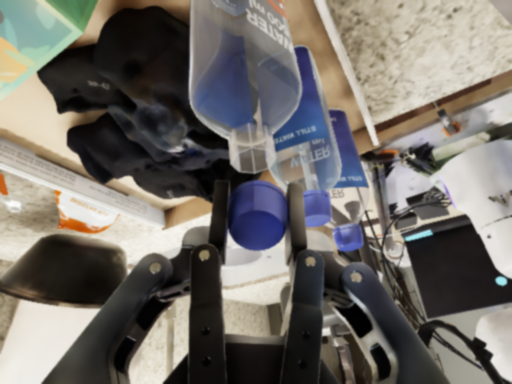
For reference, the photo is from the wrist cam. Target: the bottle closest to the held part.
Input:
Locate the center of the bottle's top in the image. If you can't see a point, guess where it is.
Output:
[253, 161]

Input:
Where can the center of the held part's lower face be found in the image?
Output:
[257, 204]

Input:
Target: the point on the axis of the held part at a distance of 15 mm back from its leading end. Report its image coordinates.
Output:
[257, 222]

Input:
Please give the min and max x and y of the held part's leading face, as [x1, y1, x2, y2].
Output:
[227, 179, 287, 227]

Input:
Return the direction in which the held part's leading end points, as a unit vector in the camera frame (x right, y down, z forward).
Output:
[0.01, -0.55, 0.83]

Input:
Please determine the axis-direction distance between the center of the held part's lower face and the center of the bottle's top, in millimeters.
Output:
26 mm

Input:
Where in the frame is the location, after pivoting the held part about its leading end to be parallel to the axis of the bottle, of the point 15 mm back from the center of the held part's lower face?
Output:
[260, 231]

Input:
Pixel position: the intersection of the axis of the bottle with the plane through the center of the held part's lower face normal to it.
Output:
[258, 202]

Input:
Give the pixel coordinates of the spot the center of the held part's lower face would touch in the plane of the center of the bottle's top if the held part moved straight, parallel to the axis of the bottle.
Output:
[252, 164]

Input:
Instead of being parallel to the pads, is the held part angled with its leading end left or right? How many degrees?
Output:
0 degrees

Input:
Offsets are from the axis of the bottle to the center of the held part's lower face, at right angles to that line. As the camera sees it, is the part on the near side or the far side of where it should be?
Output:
the far side

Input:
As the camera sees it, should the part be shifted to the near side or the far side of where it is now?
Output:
the near side

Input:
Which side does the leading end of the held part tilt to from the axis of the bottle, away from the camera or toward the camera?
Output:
Away

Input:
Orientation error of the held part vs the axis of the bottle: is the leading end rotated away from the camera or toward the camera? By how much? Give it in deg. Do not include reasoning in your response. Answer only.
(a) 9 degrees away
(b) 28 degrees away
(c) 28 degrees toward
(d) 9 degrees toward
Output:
b

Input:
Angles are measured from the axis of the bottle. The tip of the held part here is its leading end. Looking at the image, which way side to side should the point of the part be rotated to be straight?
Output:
Left
